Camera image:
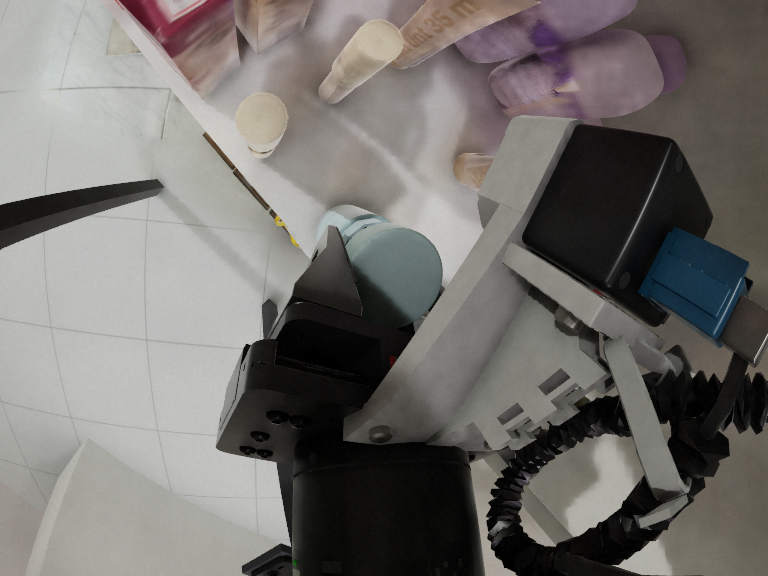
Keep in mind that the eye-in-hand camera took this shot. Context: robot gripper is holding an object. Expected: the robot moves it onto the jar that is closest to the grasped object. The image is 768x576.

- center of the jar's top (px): (376, 257)
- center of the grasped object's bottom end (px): (383, 270)
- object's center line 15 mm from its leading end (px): (396, 280)
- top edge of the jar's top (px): (376, 221)
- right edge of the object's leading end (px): (427, 265)
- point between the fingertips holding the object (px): (368, 249)
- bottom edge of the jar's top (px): (376, 291)
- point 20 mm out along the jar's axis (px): (390, 268)
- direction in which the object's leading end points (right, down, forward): [-0.33, -0.32, 0.89]
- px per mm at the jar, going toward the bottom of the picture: 1.9
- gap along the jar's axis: 23 mm
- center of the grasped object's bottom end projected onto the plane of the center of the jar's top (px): (367, 257)
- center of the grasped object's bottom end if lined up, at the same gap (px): (393, 270)
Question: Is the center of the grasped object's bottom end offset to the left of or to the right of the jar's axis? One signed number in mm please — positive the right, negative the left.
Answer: -5
